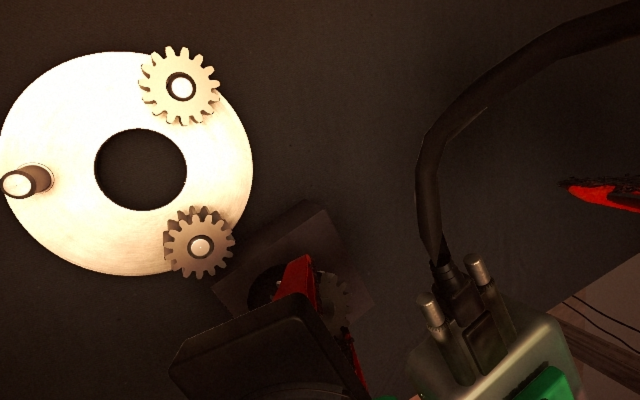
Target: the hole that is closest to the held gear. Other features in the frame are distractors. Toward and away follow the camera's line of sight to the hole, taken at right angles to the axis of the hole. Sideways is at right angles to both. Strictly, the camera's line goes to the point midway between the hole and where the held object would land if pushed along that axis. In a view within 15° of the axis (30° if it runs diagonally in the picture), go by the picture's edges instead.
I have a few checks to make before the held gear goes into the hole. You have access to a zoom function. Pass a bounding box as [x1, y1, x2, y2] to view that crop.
[220, 210, 370, 360]
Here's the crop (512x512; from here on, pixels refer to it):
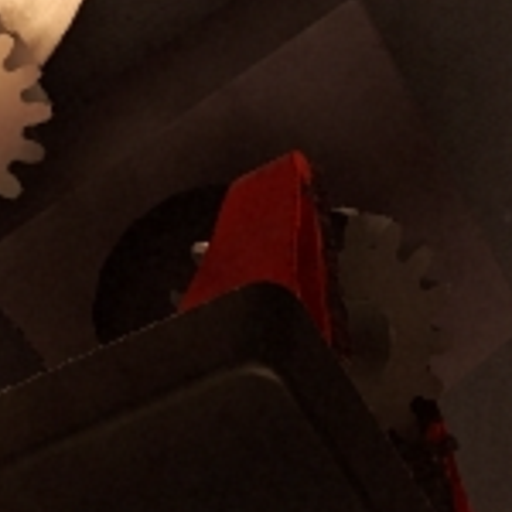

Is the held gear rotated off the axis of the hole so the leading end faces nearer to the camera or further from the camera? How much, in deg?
5° further

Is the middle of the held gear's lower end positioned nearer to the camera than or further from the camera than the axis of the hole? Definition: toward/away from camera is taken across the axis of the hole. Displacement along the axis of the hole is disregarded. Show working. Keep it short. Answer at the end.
Leading end at (271, 316), hole at (207, 293)
Gap along the axis ≈ 29.2 mm
Pushed straight in, it lands at (218, 249)
Its miss has a component of 27.3 px nearer to the camera
Scale that way ≈ 4.3 px/mm
Offset = 27.3 / 4.3 = 6.3 mm
=> Nearer

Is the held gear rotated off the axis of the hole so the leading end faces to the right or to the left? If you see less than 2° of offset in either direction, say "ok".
Left

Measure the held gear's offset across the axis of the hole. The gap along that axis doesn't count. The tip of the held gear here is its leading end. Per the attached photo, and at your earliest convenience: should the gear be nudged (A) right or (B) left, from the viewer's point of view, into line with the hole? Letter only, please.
B

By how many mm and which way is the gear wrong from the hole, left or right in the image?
6.8 mm right

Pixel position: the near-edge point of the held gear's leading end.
(204, 230)

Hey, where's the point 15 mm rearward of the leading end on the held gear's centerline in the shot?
(319, 334)

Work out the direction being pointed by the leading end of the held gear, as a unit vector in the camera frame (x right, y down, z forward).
[-0.58, 0.05, 0.82]

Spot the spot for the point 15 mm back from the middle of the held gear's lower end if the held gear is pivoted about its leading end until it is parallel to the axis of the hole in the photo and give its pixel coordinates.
(304, 357)
